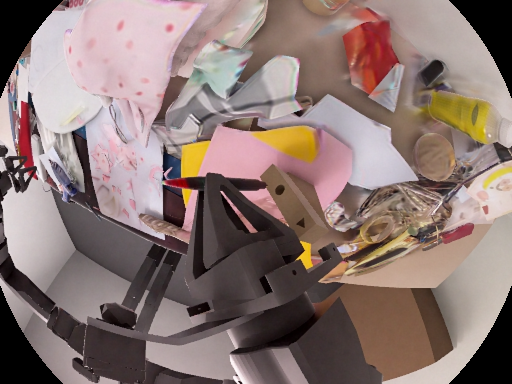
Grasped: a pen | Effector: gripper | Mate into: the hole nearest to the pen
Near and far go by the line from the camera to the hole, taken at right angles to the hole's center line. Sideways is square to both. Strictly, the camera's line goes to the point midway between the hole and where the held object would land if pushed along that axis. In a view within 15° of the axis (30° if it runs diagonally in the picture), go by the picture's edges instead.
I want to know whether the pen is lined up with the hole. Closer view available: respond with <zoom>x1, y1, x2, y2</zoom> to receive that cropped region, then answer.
<zoom>210, 140, 310, 240</zoom>
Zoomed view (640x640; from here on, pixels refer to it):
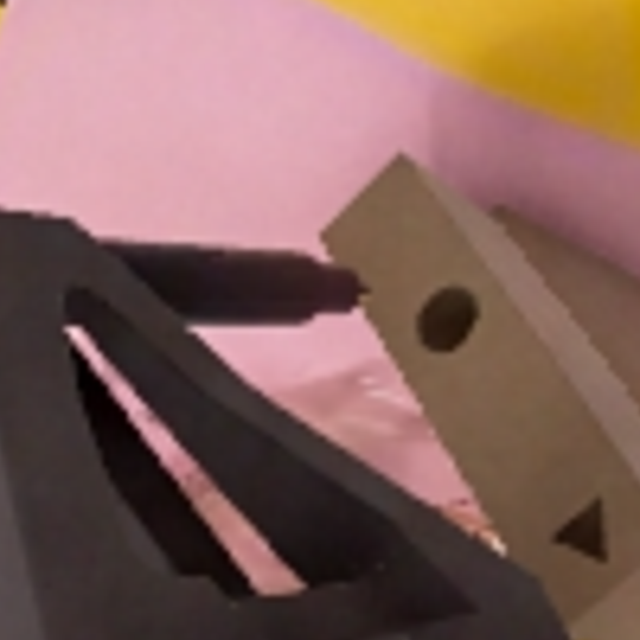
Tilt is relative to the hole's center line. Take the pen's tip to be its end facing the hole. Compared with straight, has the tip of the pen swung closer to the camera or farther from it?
farther
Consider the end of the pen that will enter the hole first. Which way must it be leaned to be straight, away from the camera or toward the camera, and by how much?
Toward the camera, 12°
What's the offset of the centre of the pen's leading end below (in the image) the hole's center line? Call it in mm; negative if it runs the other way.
3.0
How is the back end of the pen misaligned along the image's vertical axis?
Tilted down
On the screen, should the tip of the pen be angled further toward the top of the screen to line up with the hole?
No
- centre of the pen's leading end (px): x=367, y=290
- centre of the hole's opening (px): x=447, y=319
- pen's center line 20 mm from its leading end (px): x=289, y=287
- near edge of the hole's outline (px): x=471, y=333
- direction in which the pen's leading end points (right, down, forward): [0.66, -0.01, 0.75]
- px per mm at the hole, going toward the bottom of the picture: 5.4
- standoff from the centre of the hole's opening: 22.3 mm
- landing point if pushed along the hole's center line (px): x=441, y=335
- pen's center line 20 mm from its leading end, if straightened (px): x=290, y=244
